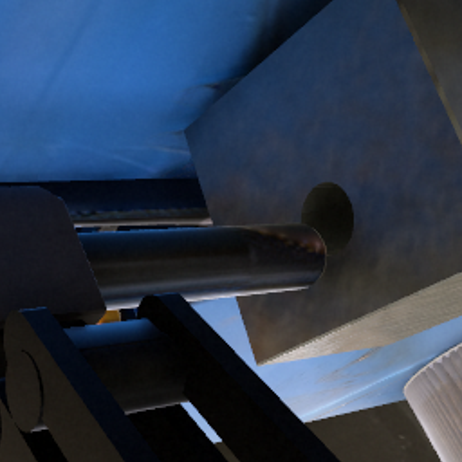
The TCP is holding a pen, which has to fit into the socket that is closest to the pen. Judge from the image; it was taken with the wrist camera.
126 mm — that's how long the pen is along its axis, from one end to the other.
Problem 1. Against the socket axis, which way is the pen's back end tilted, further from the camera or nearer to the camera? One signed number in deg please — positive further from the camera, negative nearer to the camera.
0

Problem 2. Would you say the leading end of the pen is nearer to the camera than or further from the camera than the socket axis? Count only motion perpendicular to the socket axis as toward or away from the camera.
further

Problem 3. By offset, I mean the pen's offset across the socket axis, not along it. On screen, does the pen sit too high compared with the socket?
No

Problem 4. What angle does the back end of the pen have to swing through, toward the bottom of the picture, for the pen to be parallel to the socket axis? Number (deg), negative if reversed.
1
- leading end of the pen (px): (307,255)
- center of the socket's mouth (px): (326,218)
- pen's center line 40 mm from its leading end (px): (109,266)
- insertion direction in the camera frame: [0.84, 0.02, 0.55]
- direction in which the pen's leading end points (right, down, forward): [0.84, 0.03, 0.55]
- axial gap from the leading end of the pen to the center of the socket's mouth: 2.4 mm
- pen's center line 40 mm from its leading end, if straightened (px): (109,269)
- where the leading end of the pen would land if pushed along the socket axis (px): (317,254)
